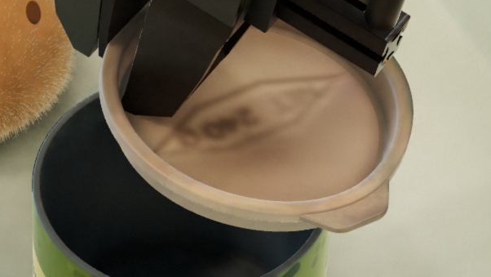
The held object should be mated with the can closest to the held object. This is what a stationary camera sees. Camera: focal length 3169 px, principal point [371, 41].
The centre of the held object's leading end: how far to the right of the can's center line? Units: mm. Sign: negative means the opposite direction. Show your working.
Leading end at [251, 125], can at [183, 181]
Gap along the axis ≈ 22.7 mm
Pushed straight in, it lands at [246, 199]
Its miss has a component of 64.1 px to the right
Scale that way ≈ 4.78 px/mm
Offset = 64.1 / 4.78 = 13.4 mm
Answer: 13.4

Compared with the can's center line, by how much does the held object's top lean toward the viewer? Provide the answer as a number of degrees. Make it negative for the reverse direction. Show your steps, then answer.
If it were straight, the held object would be seen about 43° from end-on
It's seen about 46° from end-on
Its top leans 46 - 43 = 3° away from the viewer, so its leading end points toward the viewer
Answer: -3

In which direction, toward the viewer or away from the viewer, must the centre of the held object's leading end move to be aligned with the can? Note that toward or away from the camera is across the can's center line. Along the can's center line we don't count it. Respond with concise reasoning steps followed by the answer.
Leading end at [251, 125], can at [183, 181]
Gap along the axis ≈ 22.7 mm
Pushed straight in, it lands at [246, 199]
Its miss has a component of 14.5 px toward the viewer
Scale that way ≈ 3.59 px/mm
Offset = 14.5 / 3.59 = 4.0 mm
Answer: away

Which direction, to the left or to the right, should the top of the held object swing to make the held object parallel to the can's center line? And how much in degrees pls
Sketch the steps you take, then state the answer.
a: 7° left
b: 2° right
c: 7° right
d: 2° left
Leading end at [251, 125]
10 mm back along its center line: [259, 91]
If it were straight, that would be at [253, 92]
The difference has a component of 6.0 px to the right
At about 4.96 px/mm, that's 6.0 / 4.96 = 1.2 mm
Its top leans asin(1.2 / 10) = 7° that way, so its leading end points to the left
Answer: a
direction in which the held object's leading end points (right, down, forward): [-0.19, 0.71, 0.68]
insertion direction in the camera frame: [-0.07, 0.70, 0.72]
